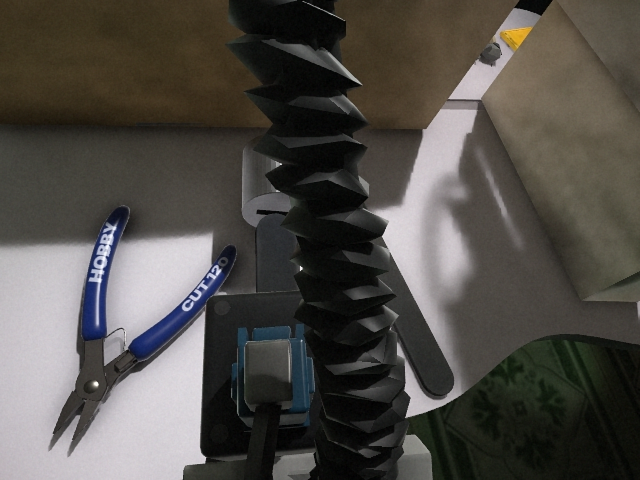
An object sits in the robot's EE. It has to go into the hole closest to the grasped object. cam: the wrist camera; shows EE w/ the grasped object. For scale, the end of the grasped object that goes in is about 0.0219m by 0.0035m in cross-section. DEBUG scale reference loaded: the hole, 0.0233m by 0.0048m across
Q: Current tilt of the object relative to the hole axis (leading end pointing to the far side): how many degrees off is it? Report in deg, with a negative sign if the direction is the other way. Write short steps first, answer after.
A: If it were straight, the object would be seen about 57° from end-on
It's seen about 65° from end-on
Its back end leans 65 - 57 = 8° to the far side, so its leading end points to the near side
So: -8
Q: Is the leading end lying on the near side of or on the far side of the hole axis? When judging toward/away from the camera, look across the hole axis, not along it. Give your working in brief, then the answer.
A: Leading end at (276, 214), hole at (277, 213)
Gap along the axis ≈ 8.0 mm
Pushed straight in, it lands at (275, 202)
Its miss has a component of 11.4 px to the near side
Scale that way ≈ 1.03 px/mm
Offset = 11.4 / 1.03 = 11.1 mm
So: near side
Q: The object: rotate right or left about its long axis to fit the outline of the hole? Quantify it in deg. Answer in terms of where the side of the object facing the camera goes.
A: left, 3°
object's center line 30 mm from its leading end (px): (278, 269)
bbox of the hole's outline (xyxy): [255, 209, 298, 217]
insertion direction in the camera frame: [-0.08, -0.87, 0.49]
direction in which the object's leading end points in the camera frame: [-0.06, -0.93, 0.37]
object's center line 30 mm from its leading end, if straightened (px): (277, 266)
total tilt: 8°
